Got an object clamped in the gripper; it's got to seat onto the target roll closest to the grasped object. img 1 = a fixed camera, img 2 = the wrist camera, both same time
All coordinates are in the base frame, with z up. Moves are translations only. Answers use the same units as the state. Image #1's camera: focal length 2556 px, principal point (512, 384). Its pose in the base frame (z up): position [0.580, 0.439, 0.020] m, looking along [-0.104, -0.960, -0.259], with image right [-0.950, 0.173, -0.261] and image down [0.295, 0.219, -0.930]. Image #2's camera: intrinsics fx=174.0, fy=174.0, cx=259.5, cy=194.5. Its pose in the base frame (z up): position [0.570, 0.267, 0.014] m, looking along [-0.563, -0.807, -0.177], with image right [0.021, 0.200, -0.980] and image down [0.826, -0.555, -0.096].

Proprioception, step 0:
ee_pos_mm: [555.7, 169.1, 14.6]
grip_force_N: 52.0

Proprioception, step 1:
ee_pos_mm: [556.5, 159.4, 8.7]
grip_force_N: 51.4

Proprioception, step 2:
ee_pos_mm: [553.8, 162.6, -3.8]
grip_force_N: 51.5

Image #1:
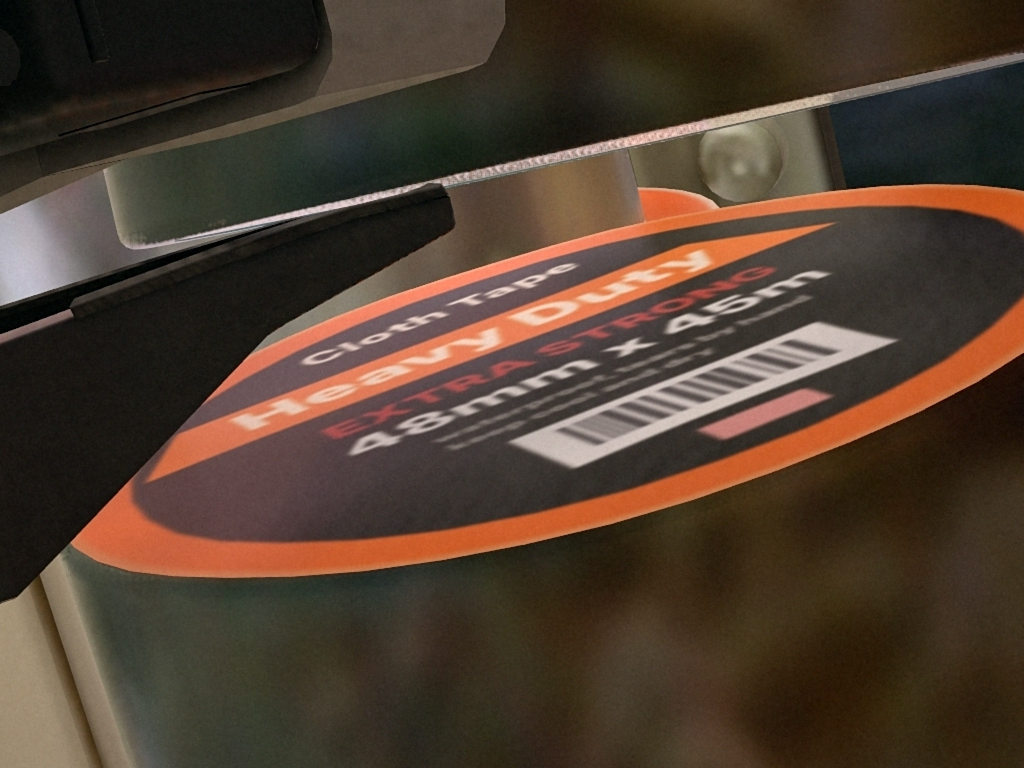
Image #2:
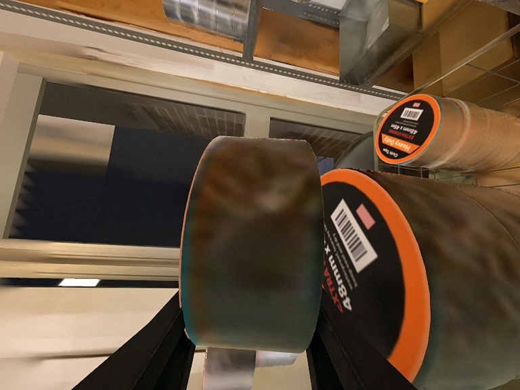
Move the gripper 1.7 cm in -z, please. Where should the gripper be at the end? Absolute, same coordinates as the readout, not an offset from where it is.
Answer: [553.8, 162.6, -20.8]
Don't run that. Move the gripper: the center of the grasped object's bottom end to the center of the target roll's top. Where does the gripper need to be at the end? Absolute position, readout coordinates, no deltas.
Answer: [569.9, 161.8, -25.3]
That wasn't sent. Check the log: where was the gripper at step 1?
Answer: [556.5, 159.4, 8.7]
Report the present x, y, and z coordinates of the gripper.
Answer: [553.8, 162.6, -3.8]
